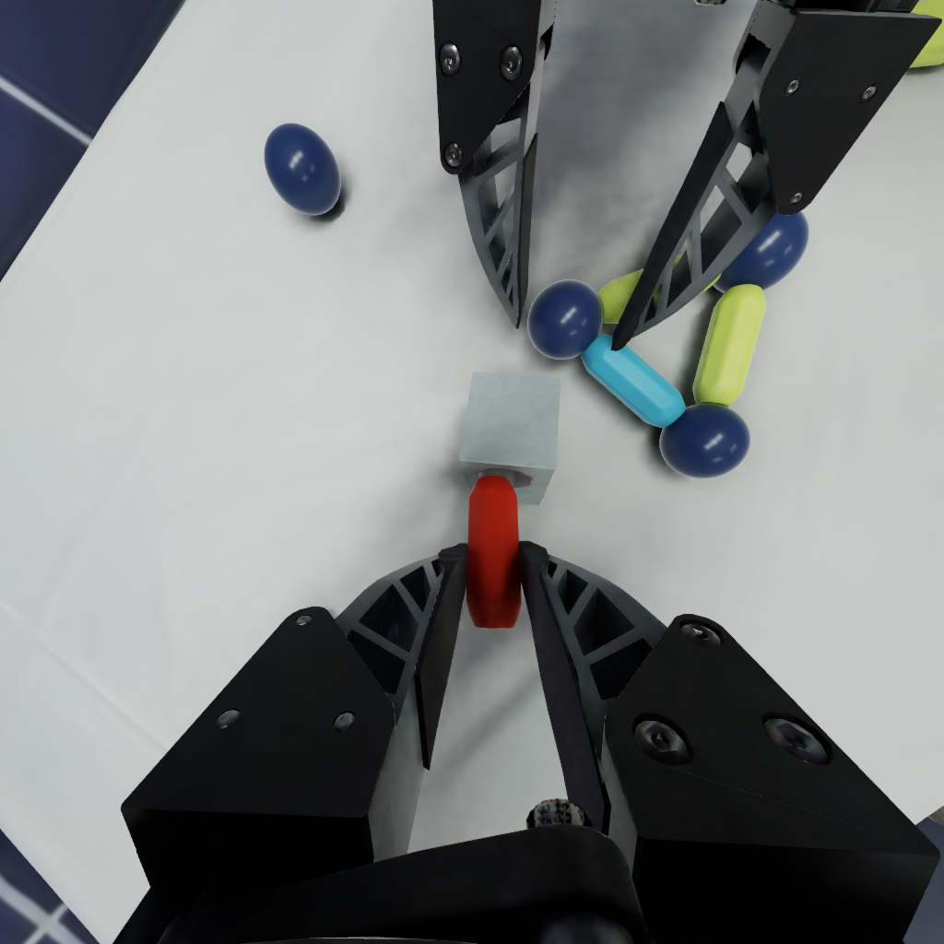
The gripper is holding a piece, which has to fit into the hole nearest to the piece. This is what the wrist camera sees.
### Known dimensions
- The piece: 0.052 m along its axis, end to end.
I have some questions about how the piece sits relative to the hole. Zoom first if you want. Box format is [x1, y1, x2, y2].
[360, 410, 630, 680]
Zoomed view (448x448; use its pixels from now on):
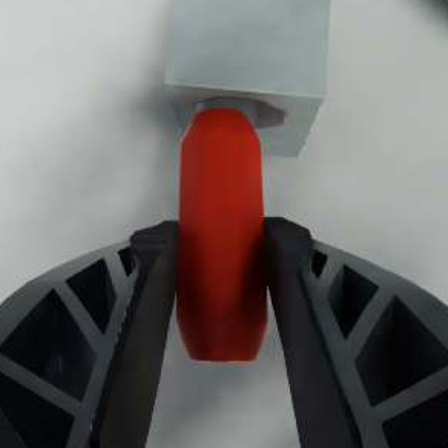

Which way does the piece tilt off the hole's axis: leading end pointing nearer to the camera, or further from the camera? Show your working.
If it were straight, the piece would be seen about 72° from end-on
It's seen about 66° from end-on
Its back end leans 72 - 66 = 6° nearer to the camera, so its leading end points further from the camera
Final answer: further

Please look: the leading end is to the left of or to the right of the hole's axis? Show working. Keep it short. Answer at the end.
Leading end at (220, 118), hole at (240, 114)
Gap along the axis ≈ 1.7 mm
Pushed straight in, it lands at (221, 111)
Its miss has a component of 19.1 px to the left
Scale that way ≈ 4.25 px/mm
Offset = 19.1 / 4.25 = 4.5 mm
Final answer: left

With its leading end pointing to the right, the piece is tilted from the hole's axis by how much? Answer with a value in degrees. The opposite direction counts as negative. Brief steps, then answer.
Leading end at (220, 118)
50 mm back along its center line: (222, 350)
If it were straight, that would be at (193, 347)
The difference has a component of 28.6 px to the right
At about 4.98 px/mm, that's 28.6 / 4.98 = 5.7 mm
Its back end leans asin(5.7 / 50) = 7° that way, so its leading end points to the left
Final answer: -7

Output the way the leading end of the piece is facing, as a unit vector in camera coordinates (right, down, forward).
[0.02, -0.90, 0.43]

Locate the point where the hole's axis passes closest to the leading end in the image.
(239, 121)
